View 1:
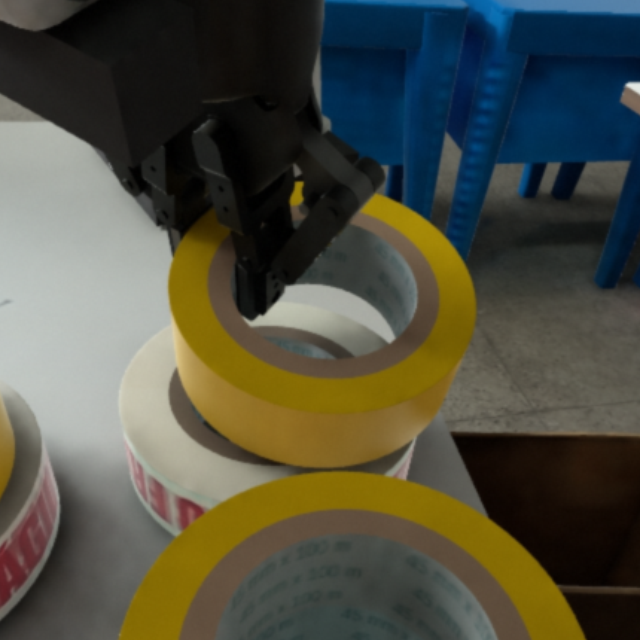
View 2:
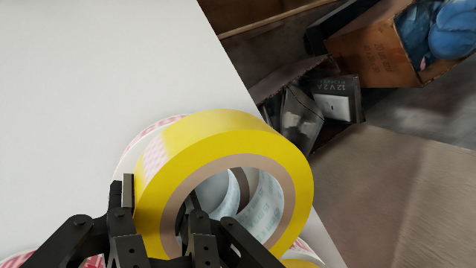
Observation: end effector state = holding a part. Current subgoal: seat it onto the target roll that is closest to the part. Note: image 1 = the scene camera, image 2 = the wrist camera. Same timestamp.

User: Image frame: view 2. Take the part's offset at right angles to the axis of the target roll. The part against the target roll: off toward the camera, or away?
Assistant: toward the camera
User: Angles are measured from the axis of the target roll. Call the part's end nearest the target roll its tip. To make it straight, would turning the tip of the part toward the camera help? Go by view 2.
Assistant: No
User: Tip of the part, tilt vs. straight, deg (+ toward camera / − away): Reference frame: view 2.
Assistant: 13°
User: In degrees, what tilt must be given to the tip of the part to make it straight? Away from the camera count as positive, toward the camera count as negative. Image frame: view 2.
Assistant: +13°
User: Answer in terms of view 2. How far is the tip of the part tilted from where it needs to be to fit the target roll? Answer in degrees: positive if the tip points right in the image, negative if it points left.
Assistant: -2°
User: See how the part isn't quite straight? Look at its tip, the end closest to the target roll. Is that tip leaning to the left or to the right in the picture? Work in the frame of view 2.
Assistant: Left
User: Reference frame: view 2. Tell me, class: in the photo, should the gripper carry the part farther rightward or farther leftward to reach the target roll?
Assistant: It should carry it farther leftward.
